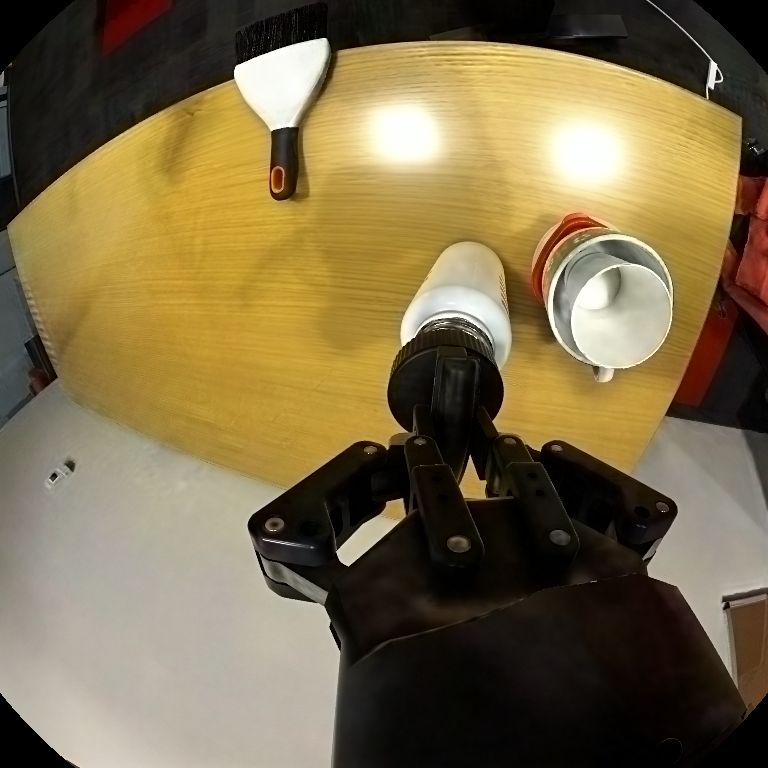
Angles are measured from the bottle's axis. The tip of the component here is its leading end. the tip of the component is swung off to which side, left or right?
left

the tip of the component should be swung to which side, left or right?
right

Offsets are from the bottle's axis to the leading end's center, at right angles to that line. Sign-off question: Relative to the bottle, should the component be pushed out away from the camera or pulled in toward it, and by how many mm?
Out away from the camera, 6.7 mm

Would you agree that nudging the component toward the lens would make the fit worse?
Yes

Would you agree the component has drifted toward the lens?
Yes

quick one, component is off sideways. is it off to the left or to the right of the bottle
to the left

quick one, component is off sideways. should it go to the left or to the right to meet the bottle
to the right

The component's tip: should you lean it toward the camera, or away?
toward
